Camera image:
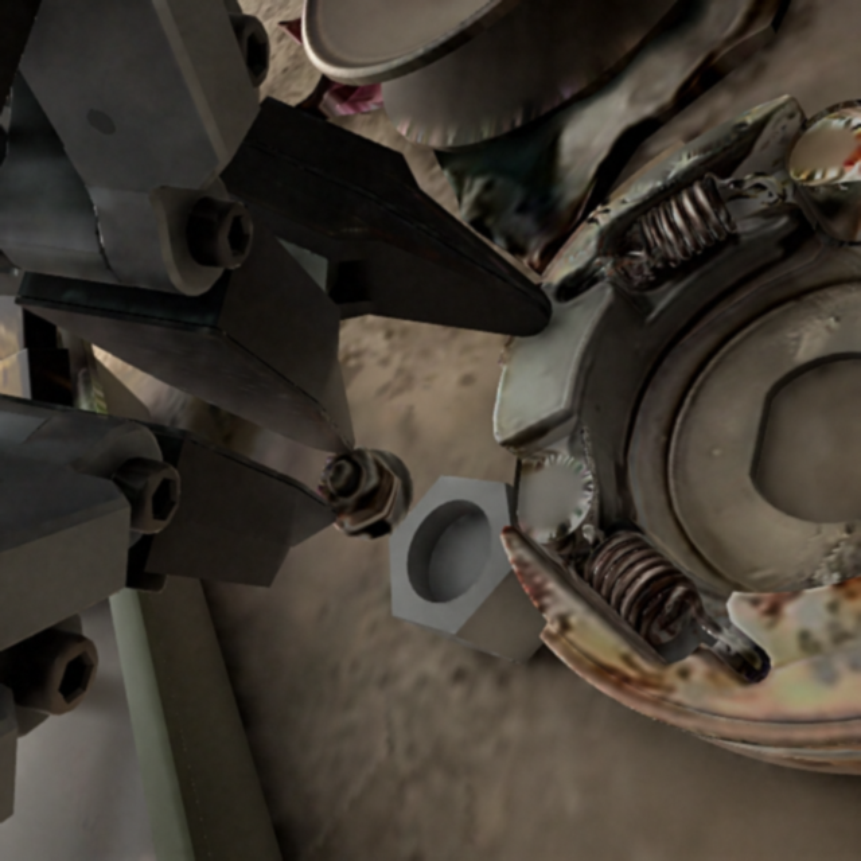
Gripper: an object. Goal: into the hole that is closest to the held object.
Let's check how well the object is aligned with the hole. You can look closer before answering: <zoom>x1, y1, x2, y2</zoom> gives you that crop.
<zoom>210, 370, 560, 720</zoom>
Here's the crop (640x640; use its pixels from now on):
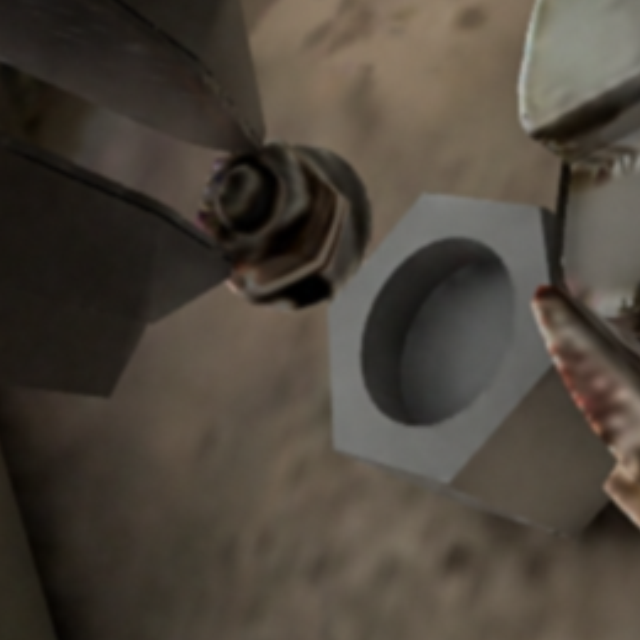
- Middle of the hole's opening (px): (435, 329)
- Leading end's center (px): (293, 228)
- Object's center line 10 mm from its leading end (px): (246, 196)
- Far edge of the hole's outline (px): (375, 297)
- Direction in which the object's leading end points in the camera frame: [0.31, 0.32, 0.90]
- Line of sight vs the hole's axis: 44°
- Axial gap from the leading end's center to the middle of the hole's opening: 22.6 mm
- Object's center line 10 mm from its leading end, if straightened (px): (209, 183)
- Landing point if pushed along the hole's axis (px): (456, 315)
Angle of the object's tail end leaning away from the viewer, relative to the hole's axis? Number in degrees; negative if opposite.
-24
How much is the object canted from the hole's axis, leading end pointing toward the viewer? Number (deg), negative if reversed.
-24
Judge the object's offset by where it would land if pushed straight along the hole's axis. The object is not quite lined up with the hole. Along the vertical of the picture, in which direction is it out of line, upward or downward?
Upward
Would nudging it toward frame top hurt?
Yes
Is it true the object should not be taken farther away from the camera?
No
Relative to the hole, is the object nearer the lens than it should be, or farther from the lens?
Nearer
